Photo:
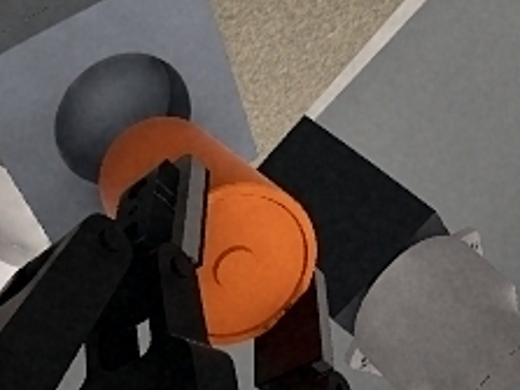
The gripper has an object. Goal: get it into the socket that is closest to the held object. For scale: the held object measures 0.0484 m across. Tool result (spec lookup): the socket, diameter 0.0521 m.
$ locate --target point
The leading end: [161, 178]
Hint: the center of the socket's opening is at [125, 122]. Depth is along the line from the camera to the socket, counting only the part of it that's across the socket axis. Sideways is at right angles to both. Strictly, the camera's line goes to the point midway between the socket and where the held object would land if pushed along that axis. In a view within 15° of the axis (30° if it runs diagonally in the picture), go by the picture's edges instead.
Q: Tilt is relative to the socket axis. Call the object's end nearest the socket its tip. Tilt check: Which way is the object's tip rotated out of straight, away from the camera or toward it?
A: The tip is rotated 14° away from the camera.
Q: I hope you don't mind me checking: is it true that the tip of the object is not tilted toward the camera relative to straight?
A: Yes
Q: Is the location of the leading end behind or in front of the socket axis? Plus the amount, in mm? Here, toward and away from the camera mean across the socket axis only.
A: behind, 25.8 mm
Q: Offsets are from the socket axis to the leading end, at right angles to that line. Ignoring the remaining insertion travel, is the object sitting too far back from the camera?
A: Yes.
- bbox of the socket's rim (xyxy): [55, 54, 190, 185]
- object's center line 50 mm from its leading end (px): [201, 227]
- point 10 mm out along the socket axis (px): [134, 133]
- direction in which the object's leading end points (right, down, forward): [-0.28, -0.36, 0.89]
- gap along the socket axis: 6.1 mm
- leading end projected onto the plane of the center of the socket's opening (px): [155, 171]
